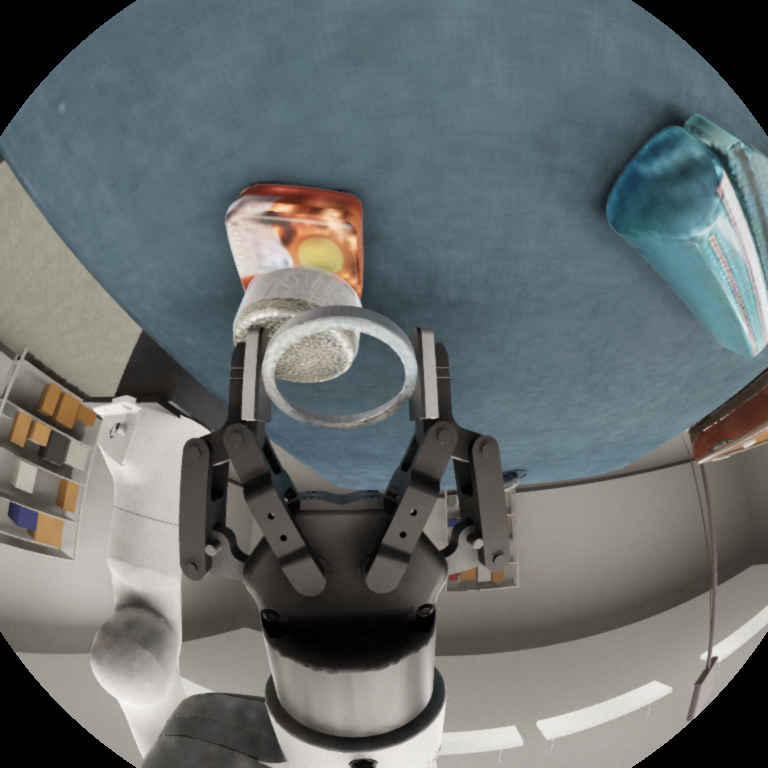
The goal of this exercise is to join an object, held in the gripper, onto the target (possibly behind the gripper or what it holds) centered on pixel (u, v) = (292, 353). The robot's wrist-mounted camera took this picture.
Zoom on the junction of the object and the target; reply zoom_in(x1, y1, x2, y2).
zoom_in(140, 160, 520, 540)
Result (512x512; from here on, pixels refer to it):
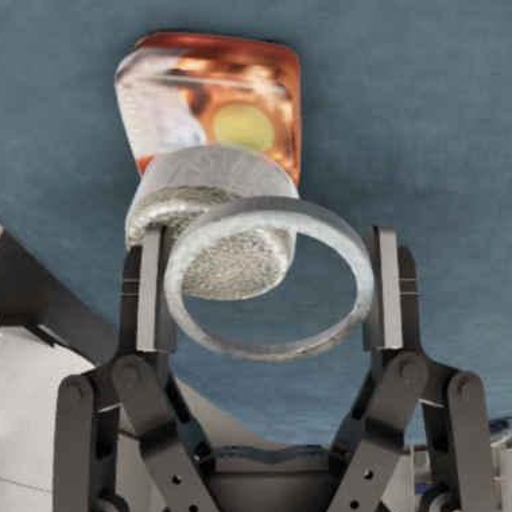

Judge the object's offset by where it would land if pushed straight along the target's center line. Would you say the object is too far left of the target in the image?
No

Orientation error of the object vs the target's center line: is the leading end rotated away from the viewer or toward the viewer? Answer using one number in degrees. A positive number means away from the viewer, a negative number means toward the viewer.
16

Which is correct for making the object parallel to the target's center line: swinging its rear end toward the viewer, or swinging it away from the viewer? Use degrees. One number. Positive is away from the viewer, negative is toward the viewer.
16

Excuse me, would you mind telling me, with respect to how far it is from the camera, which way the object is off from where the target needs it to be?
Too near the camera

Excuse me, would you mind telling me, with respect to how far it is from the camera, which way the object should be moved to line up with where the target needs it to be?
Farther from the camera

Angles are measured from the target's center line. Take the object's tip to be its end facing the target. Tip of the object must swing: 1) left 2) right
2

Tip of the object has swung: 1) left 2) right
1

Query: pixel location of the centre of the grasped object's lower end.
[269, 282]

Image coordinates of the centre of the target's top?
[205, 261]

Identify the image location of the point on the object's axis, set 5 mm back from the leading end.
[269, 294]

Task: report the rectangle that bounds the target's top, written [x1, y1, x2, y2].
[125, 204, 288, 301]

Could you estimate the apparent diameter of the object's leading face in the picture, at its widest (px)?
202

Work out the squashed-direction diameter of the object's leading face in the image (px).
150

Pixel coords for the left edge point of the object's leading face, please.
[167, 269]

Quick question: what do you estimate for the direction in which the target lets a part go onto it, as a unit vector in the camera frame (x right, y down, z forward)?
[0.03, -0.87, 0.48]

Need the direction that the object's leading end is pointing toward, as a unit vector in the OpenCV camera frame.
[-0.10, -0.72, 0.69]

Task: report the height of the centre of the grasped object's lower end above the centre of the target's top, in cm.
0.95

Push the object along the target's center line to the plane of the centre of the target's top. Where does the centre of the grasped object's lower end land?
[272, 257]
